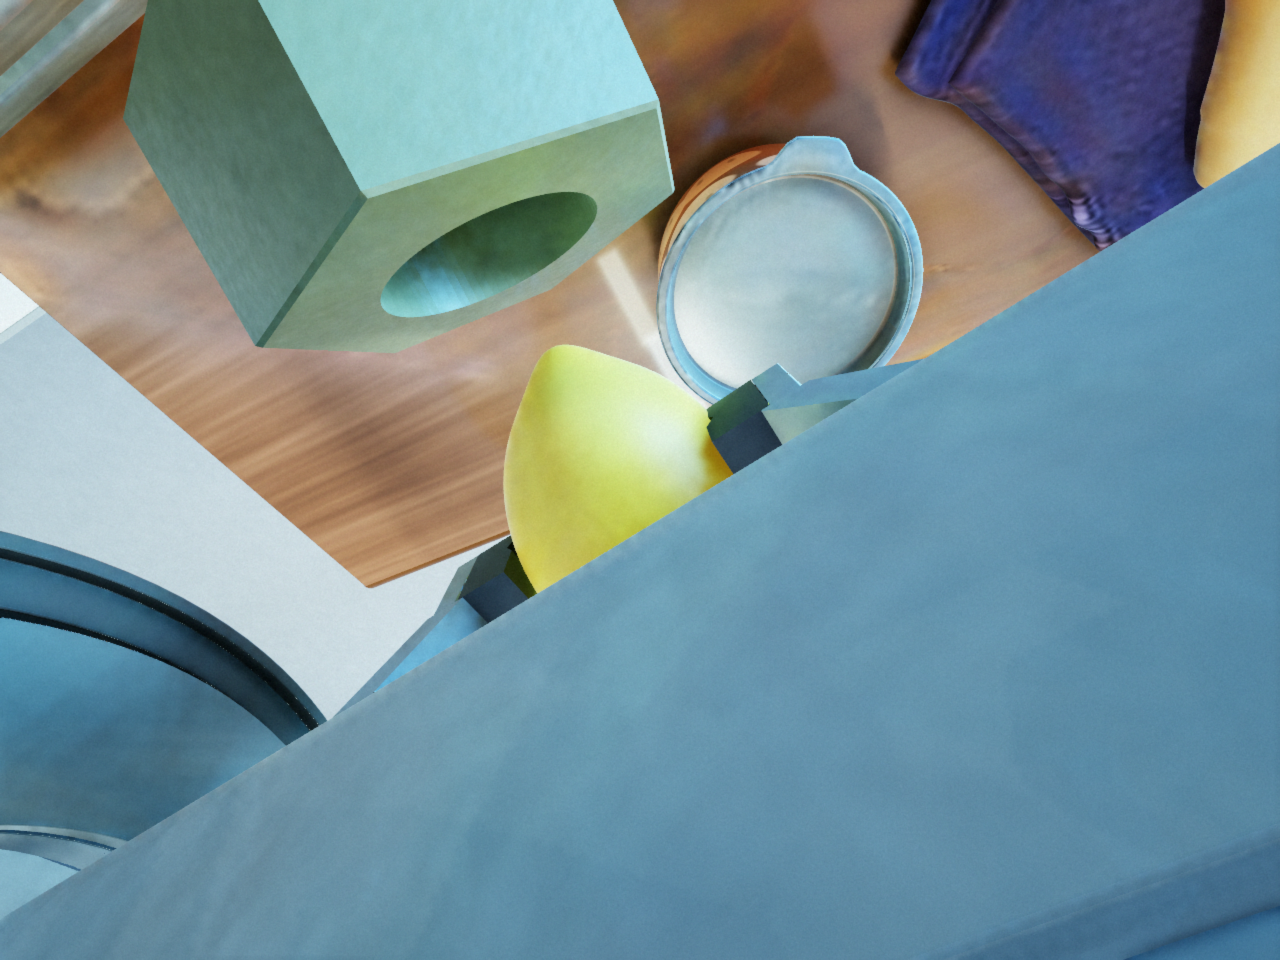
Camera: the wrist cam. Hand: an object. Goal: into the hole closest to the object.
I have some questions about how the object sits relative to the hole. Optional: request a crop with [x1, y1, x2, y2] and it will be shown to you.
[0, 0, 630, 630]
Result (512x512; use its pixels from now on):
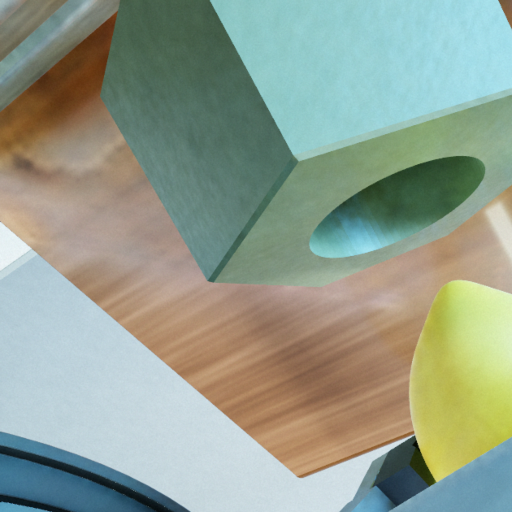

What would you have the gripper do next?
Tilt the object's rear end 2° away from the viewer, pivoting on its leading end. Shift the object 2.0 mm to the left. Then guide it straight in.
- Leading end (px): [448, 282]
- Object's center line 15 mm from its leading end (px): [481, 348]
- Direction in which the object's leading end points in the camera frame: [-0.44, -0.89, -0.08]
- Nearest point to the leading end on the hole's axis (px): [440, 287]
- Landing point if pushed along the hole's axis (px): [409, 207]
